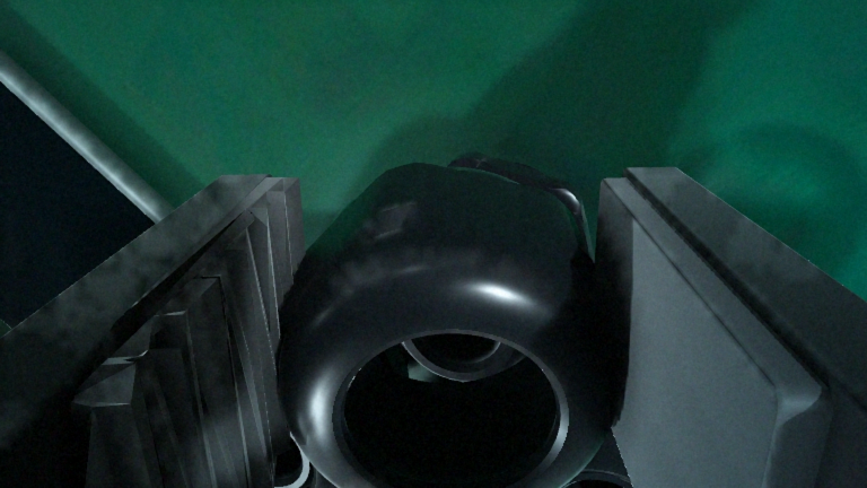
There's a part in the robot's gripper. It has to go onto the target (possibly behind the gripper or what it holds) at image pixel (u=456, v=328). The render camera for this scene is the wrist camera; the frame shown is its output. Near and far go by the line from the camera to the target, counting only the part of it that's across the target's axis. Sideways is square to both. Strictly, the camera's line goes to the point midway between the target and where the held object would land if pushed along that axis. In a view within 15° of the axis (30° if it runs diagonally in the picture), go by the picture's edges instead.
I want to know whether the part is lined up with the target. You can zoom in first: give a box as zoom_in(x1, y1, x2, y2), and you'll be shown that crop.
zoom_in(240, 38, 690, 488)
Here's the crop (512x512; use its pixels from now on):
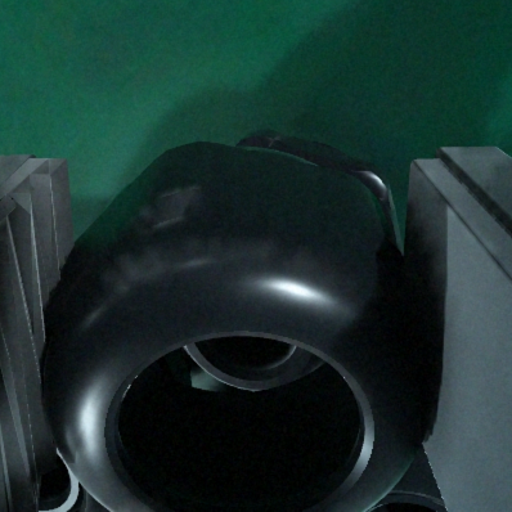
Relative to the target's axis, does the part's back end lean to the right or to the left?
right
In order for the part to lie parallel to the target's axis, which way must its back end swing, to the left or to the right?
left
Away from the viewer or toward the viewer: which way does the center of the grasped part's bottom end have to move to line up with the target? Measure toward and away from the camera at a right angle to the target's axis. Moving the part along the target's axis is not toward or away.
away
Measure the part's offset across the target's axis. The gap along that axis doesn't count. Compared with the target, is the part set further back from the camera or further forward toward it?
Further forward
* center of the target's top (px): (245, 330)
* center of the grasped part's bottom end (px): (235, 286)
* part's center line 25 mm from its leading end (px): (238, 429)
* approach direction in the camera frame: [0.28, -0.37, 0.89]
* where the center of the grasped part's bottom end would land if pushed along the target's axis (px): (252, 257)
